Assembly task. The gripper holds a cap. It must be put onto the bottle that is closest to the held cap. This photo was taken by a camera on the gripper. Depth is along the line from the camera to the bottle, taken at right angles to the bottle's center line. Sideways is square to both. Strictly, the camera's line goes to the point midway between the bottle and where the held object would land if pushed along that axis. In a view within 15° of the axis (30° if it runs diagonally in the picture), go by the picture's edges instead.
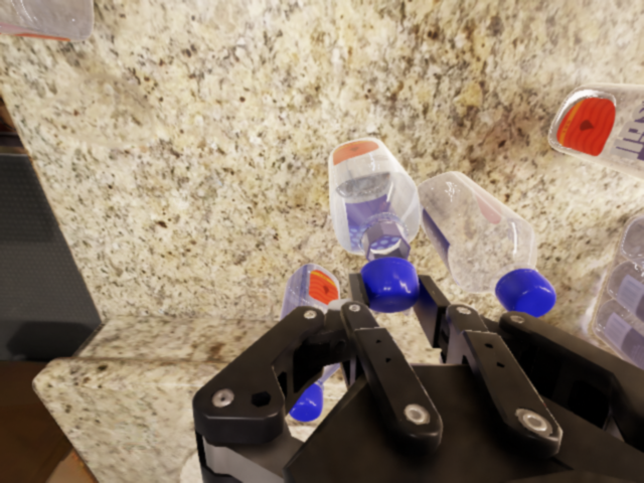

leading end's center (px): [386, 270]
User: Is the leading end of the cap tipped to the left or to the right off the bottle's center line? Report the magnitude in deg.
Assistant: 10° right
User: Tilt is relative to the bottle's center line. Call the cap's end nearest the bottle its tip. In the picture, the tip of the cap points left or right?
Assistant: right
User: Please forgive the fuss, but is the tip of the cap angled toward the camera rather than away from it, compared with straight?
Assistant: Yes
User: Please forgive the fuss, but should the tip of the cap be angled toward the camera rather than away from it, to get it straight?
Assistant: No
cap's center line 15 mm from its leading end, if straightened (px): [392, 287]
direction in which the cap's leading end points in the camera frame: [0.03, -0.81, 0.59]
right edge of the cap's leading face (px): [415, 266]
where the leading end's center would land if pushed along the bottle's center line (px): [383, 260]
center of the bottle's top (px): [388, 253]
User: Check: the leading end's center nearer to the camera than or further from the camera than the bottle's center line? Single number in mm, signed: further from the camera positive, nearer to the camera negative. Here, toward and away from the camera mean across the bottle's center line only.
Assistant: +4
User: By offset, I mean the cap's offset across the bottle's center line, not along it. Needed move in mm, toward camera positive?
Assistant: 4 mm
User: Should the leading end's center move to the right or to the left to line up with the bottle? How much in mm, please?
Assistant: 4 mm right
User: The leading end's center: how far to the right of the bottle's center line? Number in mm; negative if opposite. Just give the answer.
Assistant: -4
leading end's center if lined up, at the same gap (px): [391, 263]
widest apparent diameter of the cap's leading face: 56 px
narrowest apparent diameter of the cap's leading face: 28 px
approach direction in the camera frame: [0.01, -0.50, 0.87]
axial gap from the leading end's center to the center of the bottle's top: 10 mm
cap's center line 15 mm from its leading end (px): [389, 294]
